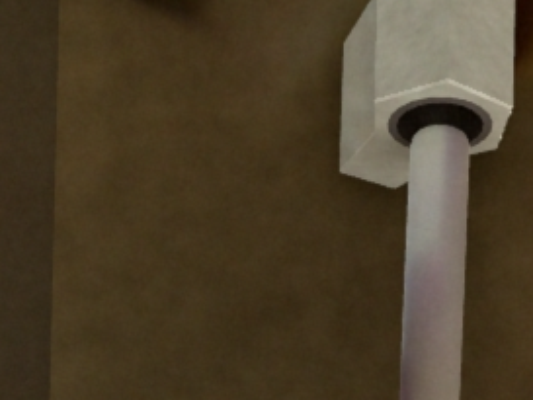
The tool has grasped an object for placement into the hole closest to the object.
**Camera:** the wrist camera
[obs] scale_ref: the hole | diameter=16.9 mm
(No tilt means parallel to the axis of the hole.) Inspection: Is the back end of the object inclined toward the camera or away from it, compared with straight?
The back end is inclined 5° toward the camera.

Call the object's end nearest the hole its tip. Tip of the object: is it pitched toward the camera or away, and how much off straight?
Away, 5°

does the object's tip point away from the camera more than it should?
yes

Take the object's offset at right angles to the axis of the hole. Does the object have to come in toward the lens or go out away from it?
in

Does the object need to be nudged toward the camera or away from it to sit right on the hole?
Toward it
